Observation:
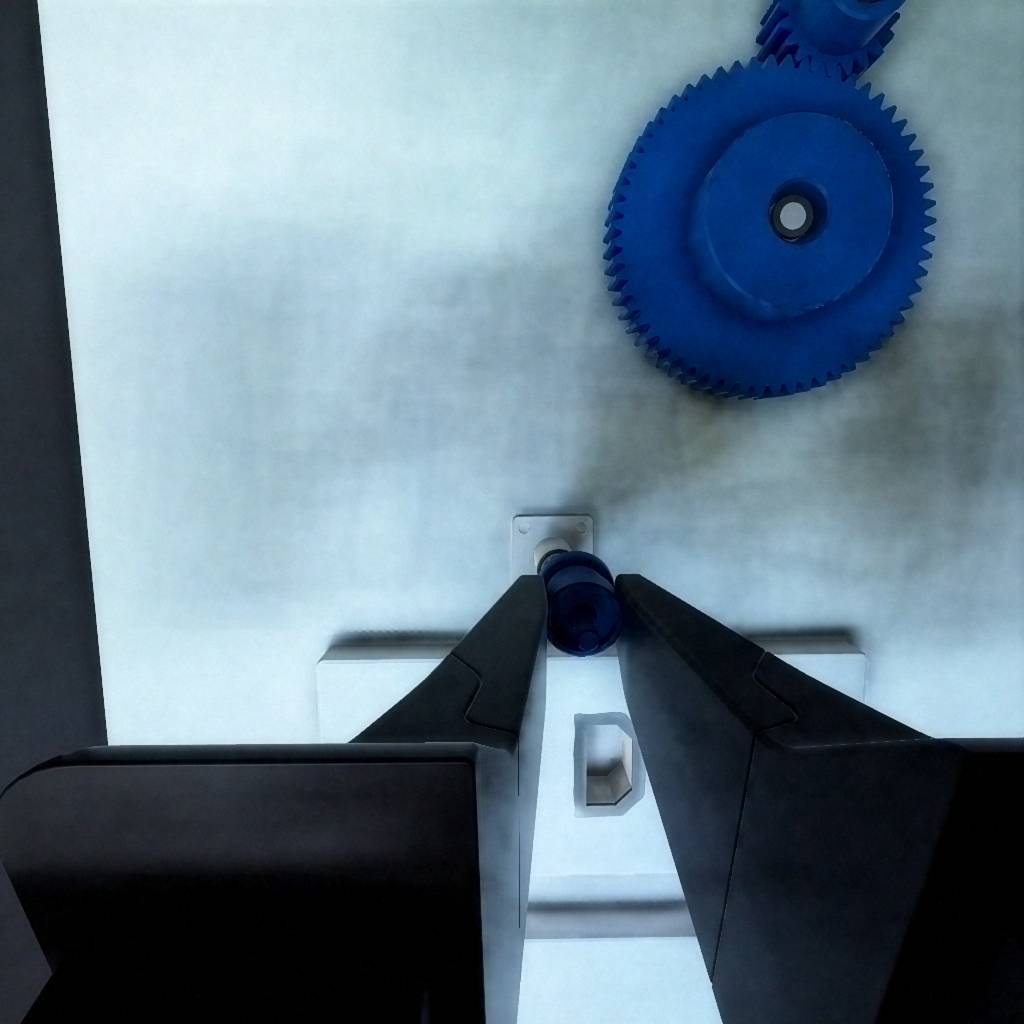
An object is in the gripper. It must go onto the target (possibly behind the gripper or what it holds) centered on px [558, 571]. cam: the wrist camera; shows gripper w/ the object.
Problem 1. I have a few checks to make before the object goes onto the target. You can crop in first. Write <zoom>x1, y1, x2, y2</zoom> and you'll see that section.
<zoom>470, 510, 630, 670</zoom>
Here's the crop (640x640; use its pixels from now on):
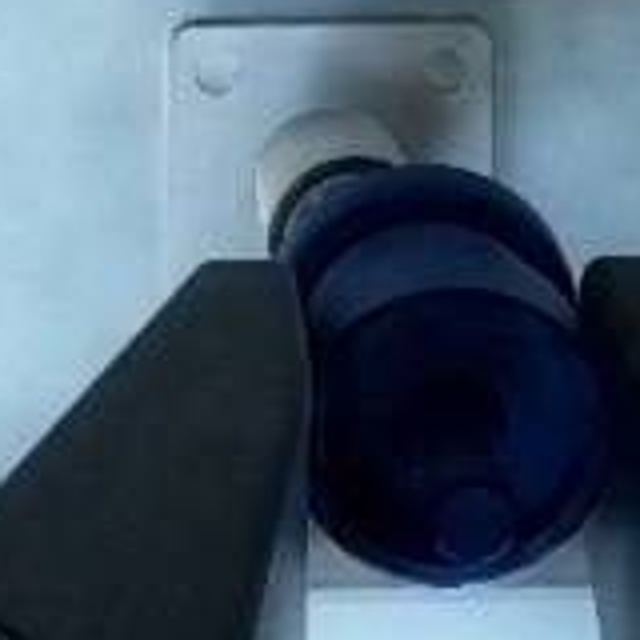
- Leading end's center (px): (417, 307)
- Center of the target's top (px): (355, 244)
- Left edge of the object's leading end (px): (262, 307)
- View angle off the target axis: 13.4 degrees
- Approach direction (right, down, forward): [-0.01, -0.12, 0.99]
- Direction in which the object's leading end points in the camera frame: [0.00, -0.26, 0.97]
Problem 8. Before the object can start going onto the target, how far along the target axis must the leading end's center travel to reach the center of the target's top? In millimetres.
Can't tell exactly from nearly end-on: probably 0 to 11 mm. A look from the side would settle it.
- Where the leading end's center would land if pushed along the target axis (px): (413, 297)
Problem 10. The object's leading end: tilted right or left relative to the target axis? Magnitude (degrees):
Right, 0.6 degrees
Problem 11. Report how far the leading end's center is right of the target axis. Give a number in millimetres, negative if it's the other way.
+3
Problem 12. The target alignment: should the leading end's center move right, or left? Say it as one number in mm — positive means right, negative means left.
-3
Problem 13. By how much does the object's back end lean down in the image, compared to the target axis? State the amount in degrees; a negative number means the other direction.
+7.9
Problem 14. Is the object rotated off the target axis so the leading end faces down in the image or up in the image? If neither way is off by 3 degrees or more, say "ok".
Up
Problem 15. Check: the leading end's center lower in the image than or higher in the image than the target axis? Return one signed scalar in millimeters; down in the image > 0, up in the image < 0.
+3
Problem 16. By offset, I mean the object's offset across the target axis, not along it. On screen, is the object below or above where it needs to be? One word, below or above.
below
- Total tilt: 7.9 degrees
